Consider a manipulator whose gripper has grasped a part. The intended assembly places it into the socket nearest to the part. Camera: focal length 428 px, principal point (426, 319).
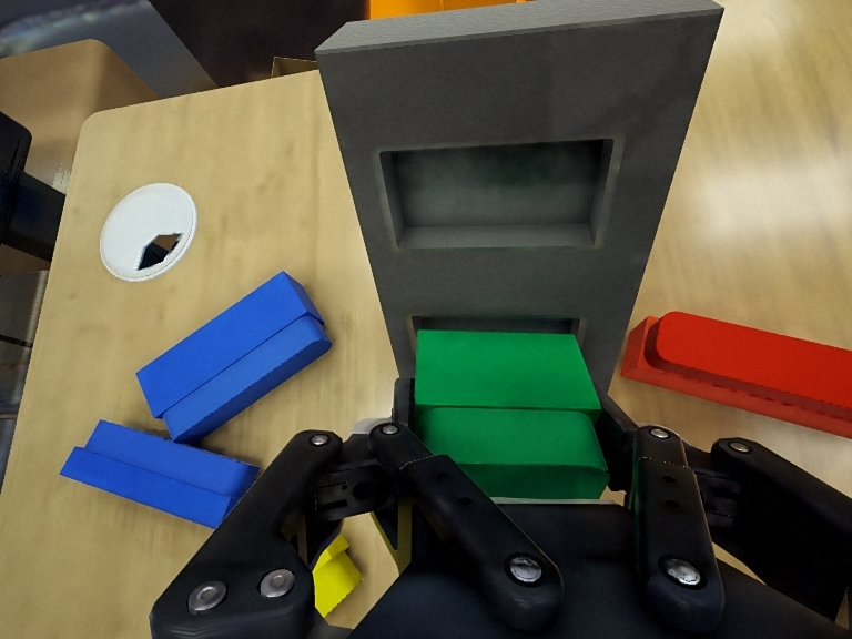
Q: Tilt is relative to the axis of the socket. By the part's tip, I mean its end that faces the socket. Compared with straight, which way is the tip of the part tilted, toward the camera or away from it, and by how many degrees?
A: Away from the camera, 6°
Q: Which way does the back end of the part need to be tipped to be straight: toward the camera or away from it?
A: The back end needs to be tipped away from the camera.
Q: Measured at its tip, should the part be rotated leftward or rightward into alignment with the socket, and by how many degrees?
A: Rightward, 8°
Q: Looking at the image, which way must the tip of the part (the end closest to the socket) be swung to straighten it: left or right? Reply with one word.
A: right
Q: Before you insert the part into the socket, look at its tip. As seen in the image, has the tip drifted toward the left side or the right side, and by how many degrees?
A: The left side, 8 degrees
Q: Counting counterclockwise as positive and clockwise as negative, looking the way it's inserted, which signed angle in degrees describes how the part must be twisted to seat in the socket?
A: 8°
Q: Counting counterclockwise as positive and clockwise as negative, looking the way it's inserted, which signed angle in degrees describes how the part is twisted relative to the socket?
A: -8°
